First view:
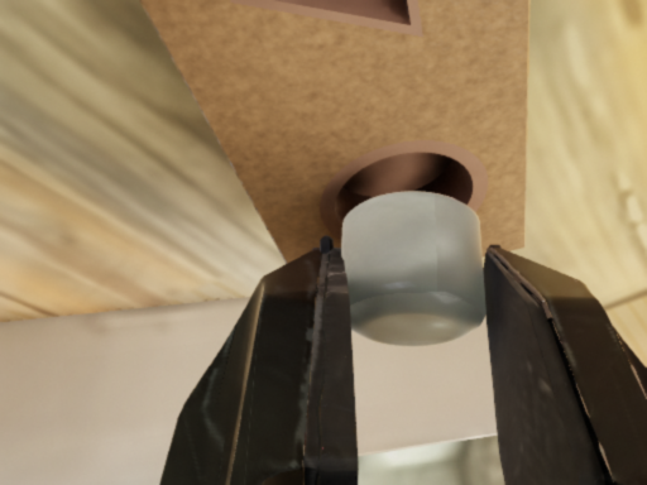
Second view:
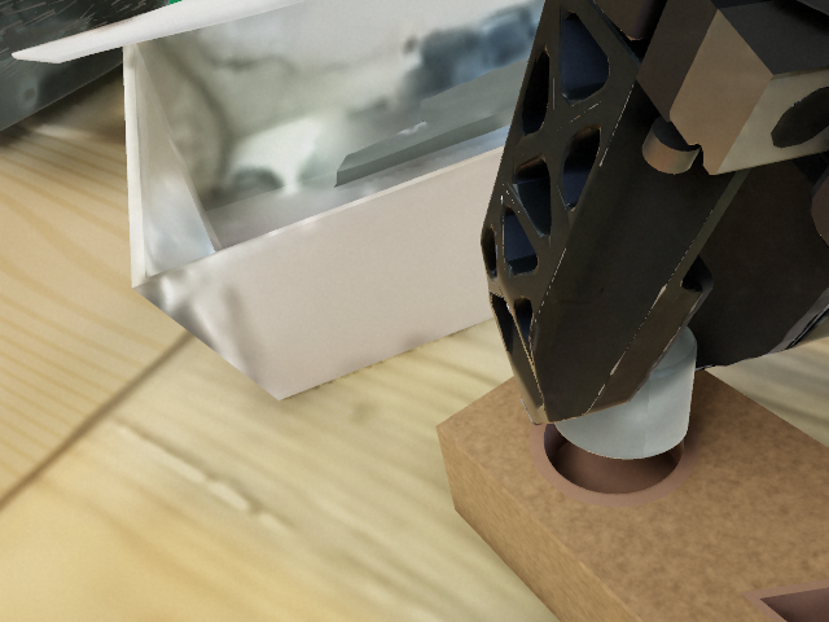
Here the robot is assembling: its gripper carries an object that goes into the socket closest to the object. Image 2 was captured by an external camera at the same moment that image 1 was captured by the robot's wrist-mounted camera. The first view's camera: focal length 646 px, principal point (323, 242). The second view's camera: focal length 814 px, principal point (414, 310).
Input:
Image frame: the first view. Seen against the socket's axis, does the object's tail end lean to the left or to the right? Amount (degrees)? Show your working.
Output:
Leading end at (410, 225)
10 mm back along its center line: (411, 282)
If it were straight, that would be at (422, 277)
The difference has a component of 12.6 px to the left
At about 6.58 px/mm, that's 12.6 / 6.58 = 1.9 mm
Its tail end leans asin(1.9 / 10) = 11° that way, so its leading end points to the right
Answer: left, 11°
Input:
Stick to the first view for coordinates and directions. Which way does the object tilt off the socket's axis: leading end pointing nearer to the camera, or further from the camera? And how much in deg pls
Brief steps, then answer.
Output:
If it were straight, the object would be seen about 55° from end-on
It's seen about 61° from end-on
Its tail end leans 61 - 55 = 6° further from the camera, so its leading end points nearer to the camera
Answer: nearer, 6°
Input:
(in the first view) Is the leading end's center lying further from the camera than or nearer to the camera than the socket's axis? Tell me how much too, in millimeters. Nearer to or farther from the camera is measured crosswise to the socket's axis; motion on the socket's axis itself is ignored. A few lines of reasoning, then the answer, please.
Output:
The first view: leading end at (410, 225), socket at (403, 200)
The second view: leading end at (618, 419), socket at (612, 438)
Let g be the gap along the axis, d the offset away from the first view's camera, and s the offset to the right in the first view
s ≈ 0.1 mm
In the first view it looks 4.1 mm out along the axis: 0.79 g + 0.61 d = 4.1
In the second view it looks 1.2 mm across the axis (right is positive): -0.69 d - 0.72 s = 1.2
Solving: g = 6.6 mm, d = -1.8 mm
Answer: nearer, 1.8 mm
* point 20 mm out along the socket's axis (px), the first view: (428, 302)
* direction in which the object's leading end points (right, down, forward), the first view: [0.05, -0.89, 0.46]
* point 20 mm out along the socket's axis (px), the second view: (609, 355)
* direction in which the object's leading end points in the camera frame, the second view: [0.07, 0.87, 0.48]
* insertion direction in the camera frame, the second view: [0.17, 0.76, 0.63]
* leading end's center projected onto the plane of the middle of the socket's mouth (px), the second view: (619, 444)
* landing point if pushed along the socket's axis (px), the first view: (402, 194)
